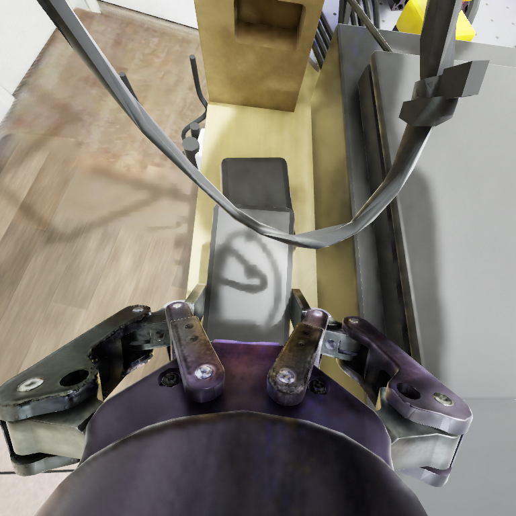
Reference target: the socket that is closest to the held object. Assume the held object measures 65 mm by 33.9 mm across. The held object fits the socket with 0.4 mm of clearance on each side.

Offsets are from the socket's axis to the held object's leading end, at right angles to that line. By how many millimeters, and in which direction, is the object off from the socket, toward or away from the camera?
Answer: 19 mm away from the camera
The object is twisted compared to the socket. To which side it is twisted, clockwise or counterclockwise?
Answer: Counterclockwise
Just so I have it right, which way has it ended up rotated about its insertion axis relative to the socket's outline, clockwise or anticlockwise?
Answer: Anticlockwise
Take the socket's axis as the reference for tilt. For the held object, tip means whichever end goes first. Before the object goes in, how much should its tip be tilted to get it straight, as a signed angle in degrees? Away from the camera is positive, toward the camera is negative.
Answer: +5°
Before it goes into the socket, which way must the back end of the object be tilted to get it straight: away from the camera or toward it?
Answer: The back end must be tilted 5° toward the camera.
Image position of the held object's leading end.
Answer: (254, 210)
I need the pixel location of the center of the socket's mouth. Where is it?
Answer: (268, 25)
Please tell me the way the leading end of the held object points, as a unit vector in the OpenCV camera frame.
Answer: [0.07, -0.99, 0.13]
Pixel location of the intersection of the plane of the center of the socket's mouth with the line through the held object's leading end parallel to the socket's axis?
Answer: (266, 49)
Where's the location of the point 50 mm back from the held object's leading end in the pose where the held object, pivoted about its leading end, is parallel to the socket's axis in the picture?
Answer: (250, 268)
